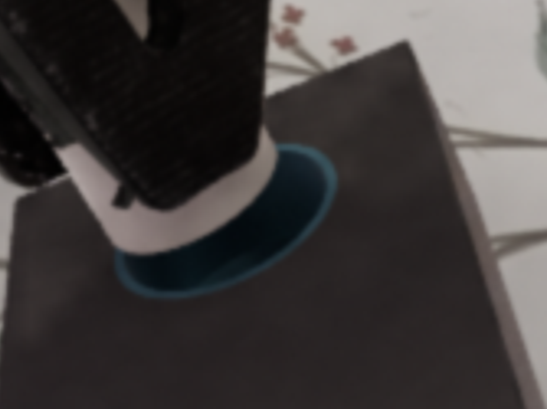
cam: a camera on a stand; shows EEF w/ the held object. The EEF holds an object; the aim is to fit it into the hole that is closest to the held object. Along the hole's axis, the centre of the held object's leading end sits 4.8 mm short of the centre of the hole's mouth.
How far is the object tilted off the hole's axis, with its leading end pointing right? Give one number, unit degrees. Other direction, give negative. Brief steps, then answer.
Leading end at x=192, y=192
10 mm back along its center line: x=147, y=117
If it were straight, that would be at x=152, y=117
The difference has a component of 4.9 px left
At about 9.78 px/mm, that's 4.9 / 9.78 = 0.5 mm
Its back end leans asin(0.5 / 10) = 3° that way, so its leading end points right
Final answer: 3
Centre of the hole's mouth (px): x=223, y=218
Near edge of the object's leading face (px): x=212, y=232
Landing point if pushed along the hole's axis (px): x=211, y=228
